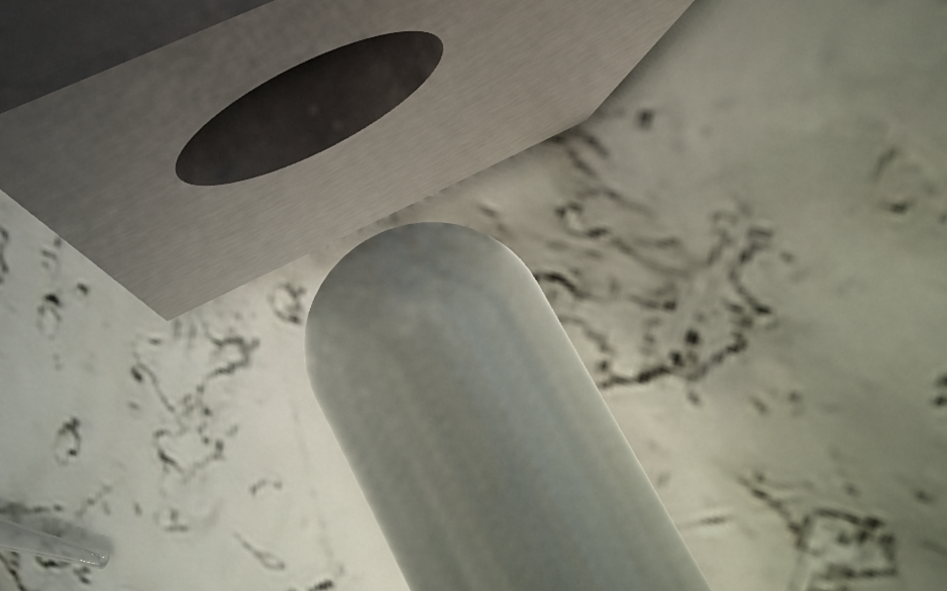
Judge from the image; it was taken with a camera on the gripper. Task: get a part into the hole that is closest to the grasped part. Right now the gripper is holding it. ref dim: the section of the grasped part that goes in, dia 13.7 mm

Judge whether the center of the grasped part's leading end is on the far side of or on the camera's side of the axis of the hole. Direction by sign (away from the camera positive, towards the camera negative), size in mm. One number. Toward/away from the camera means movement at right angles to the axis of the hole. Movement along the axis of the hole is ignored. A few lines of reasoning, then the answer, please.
Leading end at (373, 238), hole at (313, 113)
Gap along the axis ≈ 6.5 mm
Pushed straight in, it lands at (319, 135)
Its miss has a component of 22.3 px away from the camera
Scale that way ≈ 5.29 px/mm
Offset = 22.3 / 5.29 = 4.2 mm
Answer: 4.2

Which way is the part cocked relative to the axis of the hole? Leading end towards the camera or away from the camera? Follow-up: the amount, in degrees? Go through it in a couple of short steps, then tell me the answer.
Leading end at (373, 238)
20 mm back along its center line: (546, 565)
If it were straight, that would be at (542, 562)
The difference has a component of 5.1 px towards the camera
At about 4.51 px/mm, that's 5.1 / 4.51 = 1.1 mm
Its rear end leans asin(1.1 / 20) = 3° that way, so its leading end points away from the camera
Answer: 3 deg away

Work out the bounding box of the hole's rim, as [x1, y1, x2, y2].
[175, 31, 443, 185]

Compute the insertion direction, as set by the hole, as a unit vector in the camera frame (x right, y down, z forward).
[-0.46, -0.88, 0.04]

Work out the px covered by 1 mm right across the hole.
19.6

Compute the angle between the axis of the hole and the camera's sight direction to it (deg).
73

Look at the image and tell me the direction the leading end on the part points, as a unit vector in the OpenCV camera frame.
[-0.47, -0.88, 0.10]
